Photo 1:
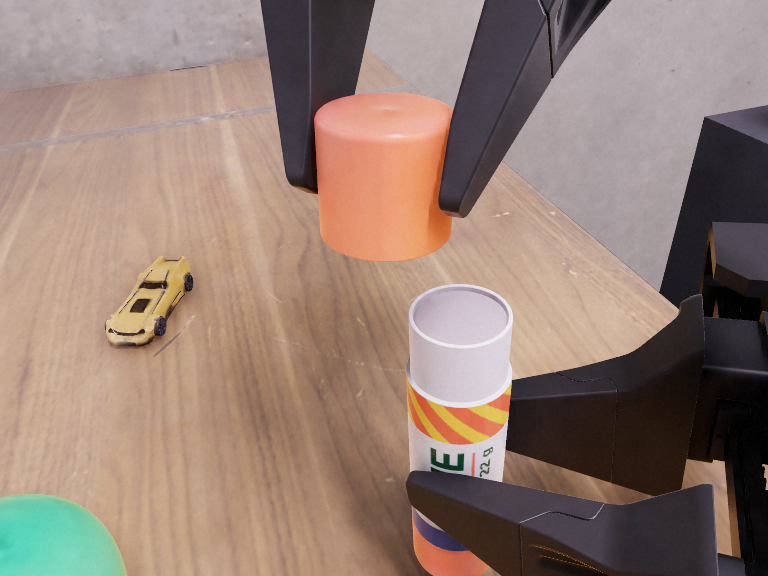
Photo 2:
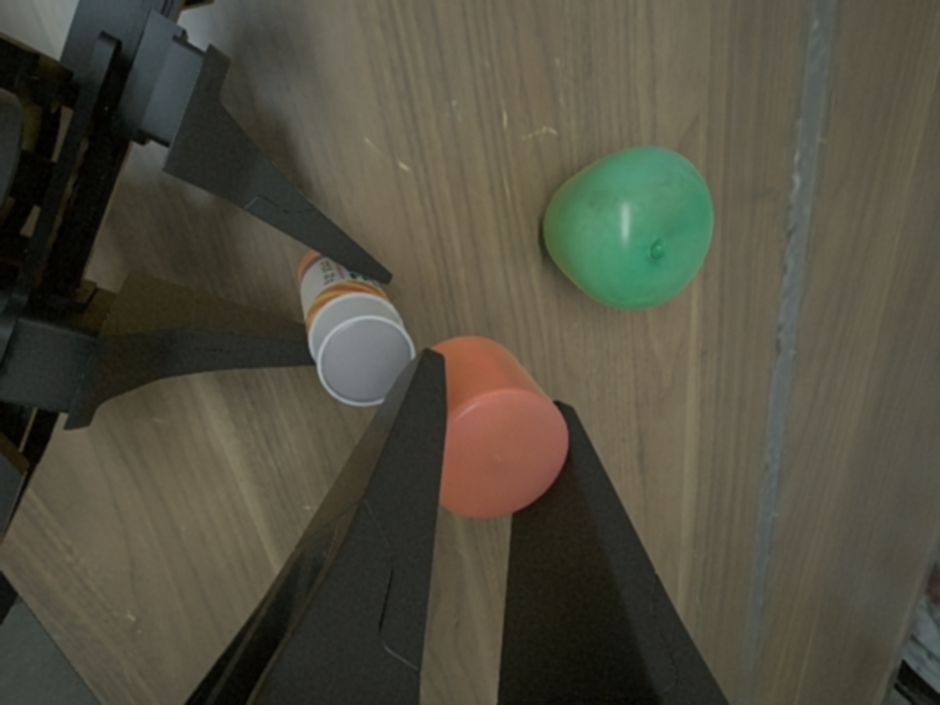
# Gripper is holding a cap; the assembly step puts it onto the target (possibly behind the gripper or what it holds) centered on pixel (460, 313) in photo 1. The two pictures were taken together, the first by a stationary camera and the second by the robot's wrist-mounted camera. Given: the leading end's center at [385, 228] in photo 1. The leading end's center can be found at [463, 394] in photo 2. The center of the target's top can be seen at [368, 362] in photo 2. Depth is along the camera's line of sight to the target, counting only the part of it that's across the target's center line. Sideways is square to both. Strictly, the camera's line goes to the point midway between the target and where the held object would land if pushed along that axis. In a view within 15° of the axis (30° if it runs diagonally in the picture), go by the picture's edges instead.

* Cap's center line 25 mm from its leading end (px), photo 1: [385, 109]
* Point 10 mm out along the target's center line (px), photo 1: [461, 278]
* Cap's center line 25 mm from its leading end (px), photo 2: [501, 460]
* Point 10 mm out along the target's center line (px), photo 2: [374, 378]
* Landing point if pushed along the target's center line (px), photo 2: [431, 351]
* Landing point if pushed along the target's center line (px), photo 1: [391, 323]

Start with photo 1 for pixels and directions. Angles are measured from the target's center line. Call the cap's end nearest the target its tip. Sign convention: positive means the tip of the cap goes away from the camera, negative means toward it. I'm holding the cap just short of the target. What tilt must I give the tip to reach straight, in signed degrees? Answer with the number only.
2

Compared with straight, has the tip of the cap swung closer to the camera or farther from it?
closer

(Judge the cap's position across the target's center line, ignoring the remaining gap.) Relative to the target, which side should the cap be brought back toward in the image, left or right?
Right

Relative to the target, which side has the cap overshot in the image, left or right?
Left

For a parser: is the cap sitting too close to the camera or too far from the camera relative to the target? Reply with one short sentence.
It is too close to the camera.

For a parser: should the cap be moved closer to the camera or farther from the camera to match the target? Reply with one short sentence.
It should be moved farther from the camera.

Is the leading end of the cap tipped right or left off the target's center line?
Left

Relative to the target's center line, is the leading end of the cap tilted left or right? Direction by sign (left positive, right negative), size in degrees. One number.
3
